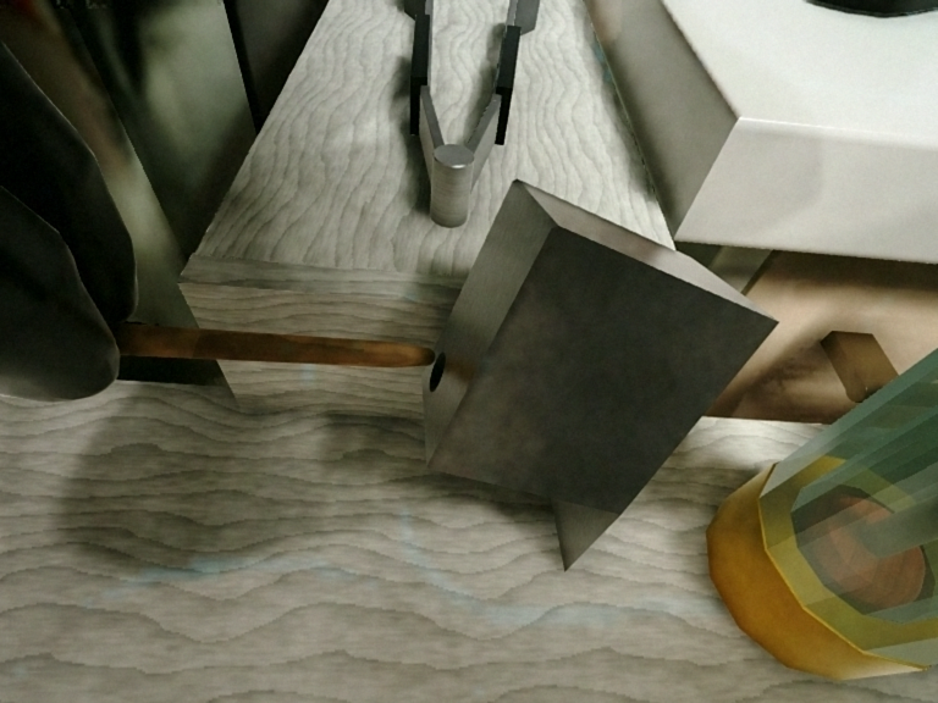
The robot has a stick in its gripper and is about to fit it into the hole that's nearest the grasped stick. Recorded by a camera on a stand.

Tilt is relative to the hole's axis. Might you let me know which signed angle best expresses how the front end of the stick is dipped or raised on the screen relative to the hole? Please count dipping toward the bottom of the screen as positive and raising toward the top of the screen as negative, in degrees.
-13.4°
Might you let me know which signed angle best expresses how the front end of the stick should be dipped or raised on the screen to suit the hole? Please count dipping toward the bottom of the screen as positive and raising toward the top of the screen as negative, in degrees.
+13.4°
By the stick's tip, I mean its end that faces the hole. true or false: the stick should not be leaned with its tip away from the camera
true
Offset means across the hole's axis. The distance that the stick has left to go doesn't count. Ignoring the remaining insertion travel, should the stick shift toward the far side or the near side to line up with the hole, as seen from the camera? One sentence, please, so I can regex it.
It should shift toward the near side.
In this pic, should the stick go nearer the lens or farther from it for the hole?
Nearer
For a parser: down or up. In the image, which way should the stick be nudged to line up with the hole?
down
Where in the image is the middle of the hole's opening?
[437, 371]
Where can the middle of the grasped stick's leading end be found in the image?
[434, 357]
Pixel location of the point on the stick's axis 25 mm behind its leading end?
[301, 349]
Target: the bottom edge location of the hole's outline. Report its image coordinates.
[431, 392]
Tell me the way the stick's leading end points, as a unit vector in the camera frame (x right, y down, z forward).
[0.92, 0.06, 0.39]
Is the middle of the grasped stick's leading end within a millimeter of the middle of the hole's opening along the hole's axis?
Yes
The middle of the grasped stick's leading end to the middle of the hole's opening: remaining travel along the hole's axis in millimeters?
0.8 mm
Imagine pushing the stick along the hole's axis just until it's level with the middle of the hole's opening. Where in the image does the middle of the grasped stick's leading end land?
[438, 358]
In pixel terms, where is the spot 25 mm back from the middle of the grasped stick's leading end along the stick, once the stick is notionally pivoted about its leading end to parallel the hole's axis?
[307, 317]
